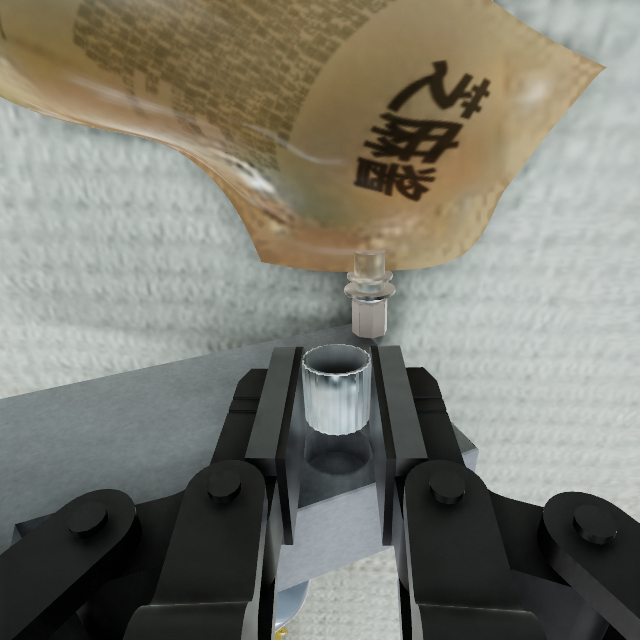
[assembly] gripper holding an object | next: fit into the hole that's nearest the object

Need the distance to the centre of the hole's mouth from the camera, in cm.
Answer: 11.9 cm
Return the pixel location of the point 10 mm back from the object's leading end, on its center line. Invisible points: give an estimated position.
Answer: [336, 381]
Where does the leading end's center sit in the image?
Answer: [337, 417]
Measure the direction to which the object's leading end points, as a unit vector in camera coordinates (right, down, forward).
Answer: [0.03, 0.92, 0.39]
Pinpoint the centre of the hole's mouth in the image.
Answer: [336, 448]
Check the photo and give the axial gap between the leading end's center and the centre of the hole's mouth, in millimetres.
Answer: 10
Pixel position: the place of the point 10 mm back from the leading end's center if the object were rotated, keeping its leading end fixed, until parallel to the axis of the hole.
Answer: [337, 383]
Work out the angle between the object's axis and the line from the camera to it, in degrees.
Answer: 55
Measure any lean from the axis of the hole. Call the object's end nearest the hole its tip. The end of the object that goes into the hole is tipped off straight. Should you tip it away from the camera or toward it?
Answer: away
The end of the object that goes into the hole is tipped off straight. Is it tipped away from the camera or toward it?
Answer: toward
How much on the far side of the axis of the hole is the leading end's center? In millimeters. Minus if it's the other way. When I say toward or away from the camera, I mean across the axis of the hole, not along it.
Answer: 0
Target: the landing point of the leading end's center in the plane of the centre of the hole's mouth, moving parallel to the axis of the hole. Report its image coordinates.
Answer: [337, 448]
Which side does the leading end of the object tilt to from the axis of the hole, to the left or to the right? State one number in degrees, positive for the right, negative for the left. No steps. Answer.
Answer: 1
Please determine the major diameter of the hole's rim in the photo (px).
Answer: 69
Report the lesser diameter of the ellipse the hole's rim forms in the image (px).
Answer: 50
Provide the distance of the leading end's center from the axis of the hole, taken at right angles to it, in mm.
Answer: 0
